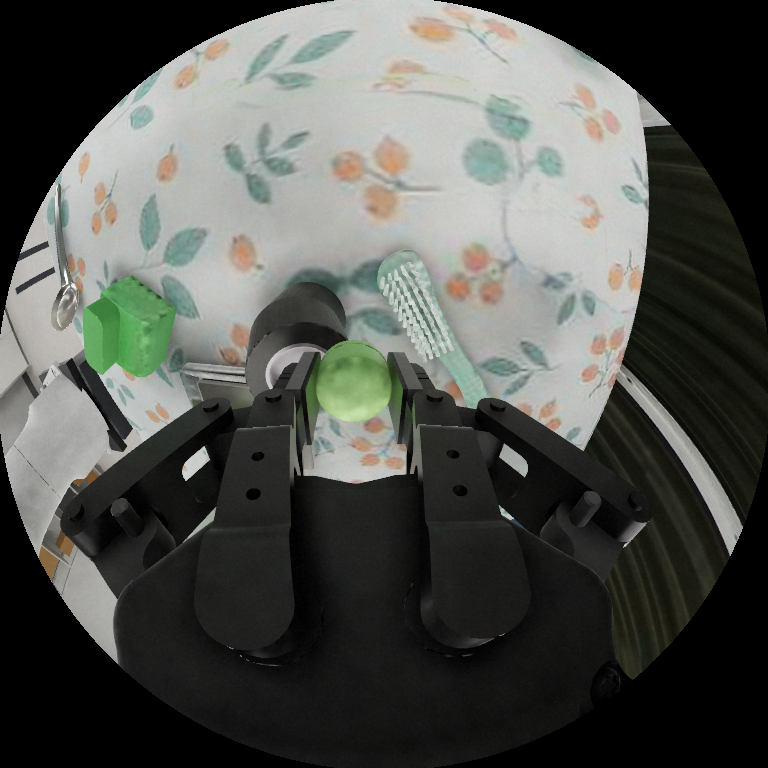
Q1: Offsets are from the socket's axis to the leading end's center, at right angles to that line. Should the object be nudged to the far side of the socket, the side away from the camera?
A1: Yes
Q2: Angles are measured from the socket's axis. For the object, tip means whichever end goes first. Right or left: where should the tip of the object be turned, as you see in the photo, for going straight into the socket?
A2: left
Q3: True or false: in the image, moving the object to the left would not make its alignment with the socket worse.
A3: True
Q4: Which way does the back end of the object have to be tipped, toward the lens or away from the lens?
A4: Away from the lens
